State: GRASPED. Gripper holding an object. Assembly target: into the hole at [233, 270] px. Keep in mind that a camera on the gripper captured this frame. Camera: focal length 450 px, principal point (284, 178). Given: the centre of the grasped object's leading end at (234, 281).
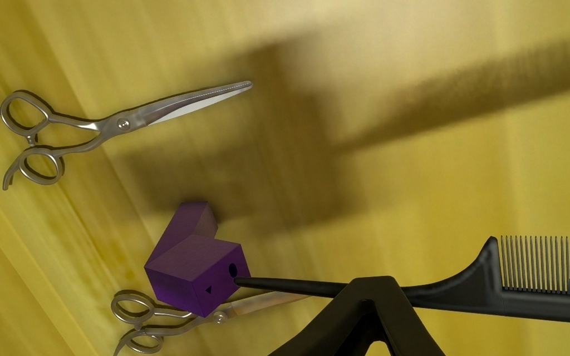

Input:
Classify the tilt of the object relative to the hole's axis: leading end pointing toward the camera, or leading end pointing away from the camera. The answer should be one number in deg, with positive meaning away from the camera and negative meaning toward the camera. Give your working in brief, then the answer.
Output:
Leading end at (234, 281)
50 mm back along its center line: (346, 291)
If it were straight, that would be at (334, 309)
The difference has a component of 10.5 px away from the camera
At about 1.52 px/mm, that's 10.5 / 1.52 = 6.9 mm
Its rear end leans asin(6.9 / 50) = 8° that way, so its leading end points toward the camera
So: -8

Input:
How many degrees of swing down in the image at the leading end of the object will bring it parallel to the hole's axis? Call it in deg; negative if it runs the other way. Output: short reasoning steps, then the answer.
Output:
Leading end at (234, 281)
50 mm back along its center line: (346, 291)
If it were straight, that would be at (334, 309)
The difference has a component of 20.8 px up in the image
At about 2.93 px/mm, that's 20.8 / 2.93 = 7.1 mm
Its rear end leans asin(7.1 / 50) = 8° that way, so its leading end points down in the image
So: -8

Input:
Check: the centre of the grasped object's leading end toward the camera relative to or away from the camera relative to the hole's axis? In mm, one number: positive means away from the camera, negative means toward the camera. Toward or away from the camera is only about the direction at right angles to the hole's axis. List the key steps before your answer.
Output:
Leading end at (234, 281), hole at (233, 270)
Gap along the axis ≈ 19.7 mm
Pushed straight in, it lands at (203, 272)
Its miss has a component of 27.6 px toward the camera
Scale that way ≈ 1.6 px/mm
Offset = 27.6 / 1.6 = 17.2 mm
So: -17.2

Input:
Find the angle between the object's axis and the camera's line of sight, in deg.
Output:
54°
